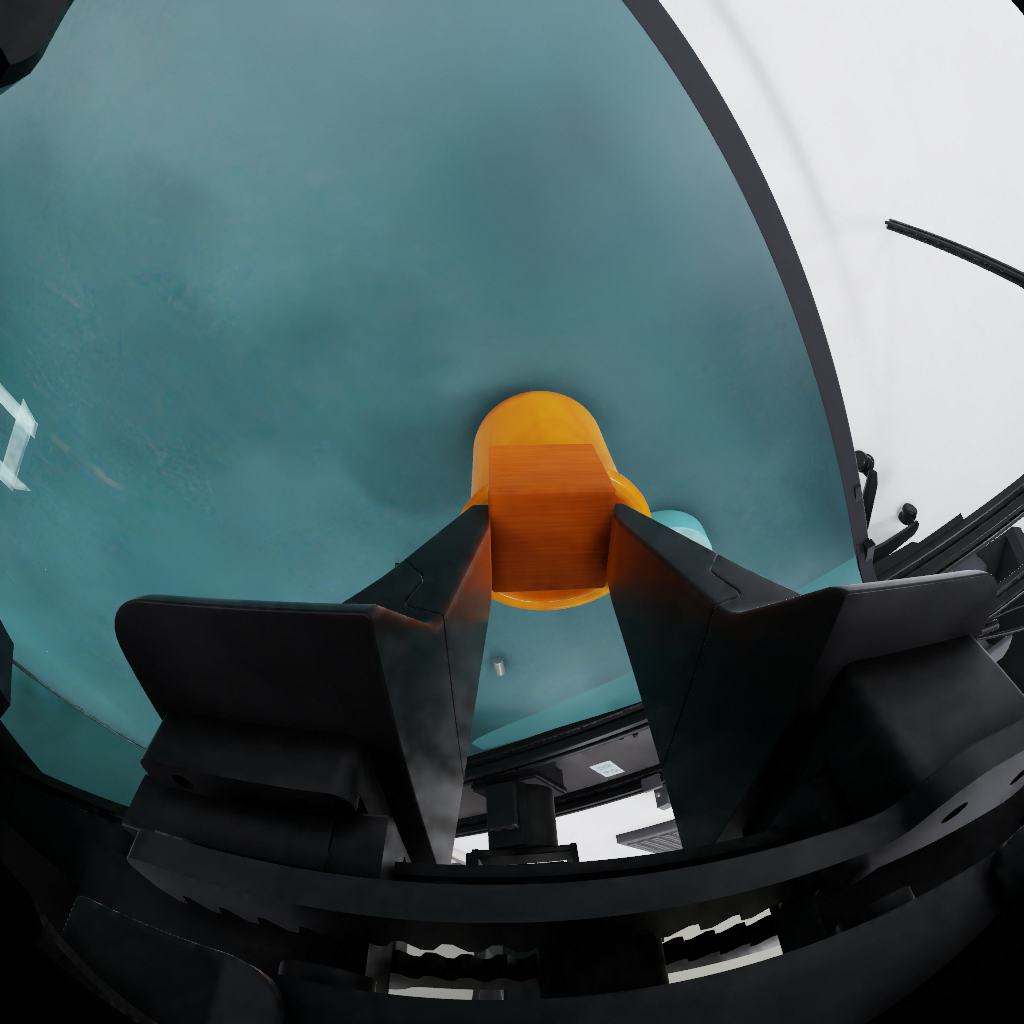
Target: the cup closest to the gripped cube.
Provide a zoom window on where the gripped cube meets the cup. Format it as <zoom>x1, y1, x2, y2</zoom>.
<zoom>230, 140, 760, 670</zoom>
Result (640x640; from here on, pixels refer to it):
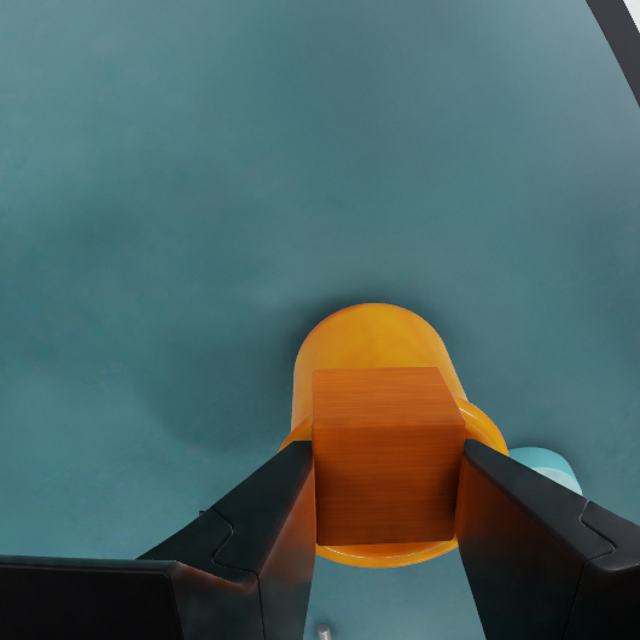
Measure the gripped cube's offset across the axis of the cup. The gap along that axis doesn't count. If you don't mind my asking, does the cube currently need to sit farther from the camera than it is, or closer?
farther
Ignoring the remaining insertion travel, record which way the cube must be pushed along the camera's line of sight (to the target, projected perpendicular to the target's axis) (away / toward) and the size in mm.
Away, 27.6 mm
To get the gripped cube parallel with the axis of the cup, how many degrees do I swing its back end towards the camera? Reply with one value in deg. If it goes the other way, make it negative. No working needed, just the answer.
-11
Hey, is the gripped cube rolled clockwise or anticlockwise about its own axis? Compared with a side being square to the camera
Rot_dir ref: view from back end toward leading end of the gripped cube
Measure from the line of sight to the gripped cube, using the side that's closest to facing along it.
Clockwise
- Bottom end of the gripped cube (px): (375, 423)
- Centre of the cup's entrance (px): (392, 494)
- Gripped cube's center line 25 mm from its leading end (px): (388, 487)
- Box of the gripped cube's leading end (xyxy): [311, 365, 439, 476]
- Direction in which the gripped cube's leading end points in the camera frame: [-0.04, -0.48, 0.88]
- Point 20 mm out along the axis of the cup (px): (403, 556)
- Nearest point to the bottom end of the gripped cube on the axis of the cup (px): (395, 512)
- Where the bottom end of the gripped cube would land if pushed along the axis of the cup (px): (372, 405)
